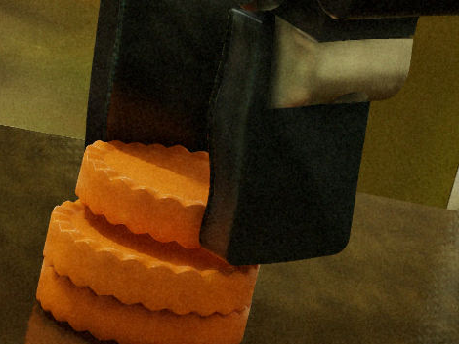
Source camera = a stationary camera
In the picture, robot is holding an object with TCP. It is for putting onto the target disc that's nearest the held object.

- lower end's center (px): (177, 216)
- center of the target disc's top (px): (157, 233)
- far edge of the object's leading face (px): (183, 190)
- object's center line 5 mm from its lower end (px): (185, 185)
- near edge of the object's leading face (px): (171, 245)
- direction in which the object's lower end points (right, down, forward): [-0.24, 0.93, 0.28]
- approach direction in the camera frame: [-0.22, 0.93, 0.28]
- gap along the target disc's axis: 1.6 mm
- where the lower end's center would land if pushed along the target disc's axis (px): (175, 226)

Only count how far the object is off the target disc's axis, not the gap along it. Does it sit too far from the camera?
Yes.

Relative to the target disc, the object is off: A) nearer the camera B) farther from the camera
B

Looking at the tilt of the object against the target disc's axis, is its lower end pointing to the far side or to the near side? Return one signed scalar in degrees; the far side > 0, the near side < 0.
0

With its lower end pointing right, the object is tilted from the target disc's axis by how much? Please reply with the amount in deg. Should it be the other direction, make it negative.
-1
